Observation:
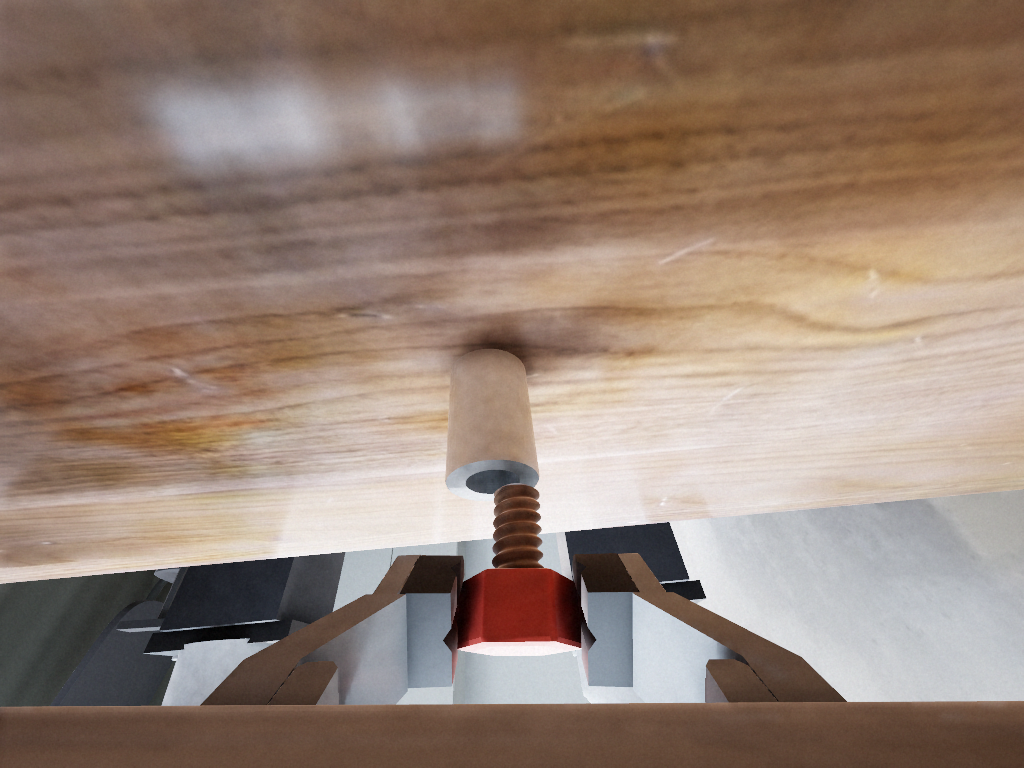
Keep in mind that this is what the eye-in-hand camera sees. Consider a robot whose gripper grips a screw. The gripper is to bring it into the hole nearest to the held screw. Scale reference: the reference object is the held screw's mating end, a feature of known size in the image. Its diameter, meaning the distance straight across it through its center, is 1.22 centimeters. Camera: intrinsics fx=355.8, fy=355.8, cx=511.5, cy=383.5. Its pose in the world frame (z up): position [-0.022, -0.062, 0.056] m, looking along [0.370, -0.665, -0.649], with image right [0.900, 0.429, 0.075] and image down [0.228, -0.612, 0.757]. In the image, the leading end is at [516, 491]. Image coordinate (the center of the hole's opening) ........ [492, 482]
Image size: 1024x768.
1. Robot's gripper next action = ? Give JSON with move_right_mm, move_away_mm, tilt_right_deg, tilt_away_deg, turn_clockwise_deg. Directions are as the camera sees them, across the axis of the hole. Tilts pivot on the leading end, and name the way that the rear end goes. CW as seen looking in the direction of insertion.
{"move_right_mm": -6.3, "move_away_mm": -0.3, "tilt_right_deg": 4, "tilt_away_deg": 2, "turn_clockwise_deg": 0}

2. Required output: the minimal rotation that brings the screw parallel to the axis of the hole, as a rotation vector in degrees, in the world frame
[0, 4, 0]

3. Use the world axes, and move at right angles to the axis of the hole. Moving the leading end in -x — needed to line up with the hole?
Yes

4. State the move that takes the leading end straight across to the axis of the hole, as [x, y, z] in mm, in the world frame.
[-5.7, -2.5, 0.0]

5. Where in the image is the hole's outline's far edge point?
[494, 493]

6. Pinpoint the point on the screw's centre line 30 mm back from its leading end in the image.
[518, 625]

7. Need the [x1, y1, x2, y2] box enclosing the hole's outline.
[465, 469, 519, 493]

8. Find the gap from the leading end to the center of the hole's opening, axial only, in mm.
3.0 mm

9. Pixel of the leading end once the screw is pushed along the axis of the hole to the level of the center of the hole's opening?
[515, 481]
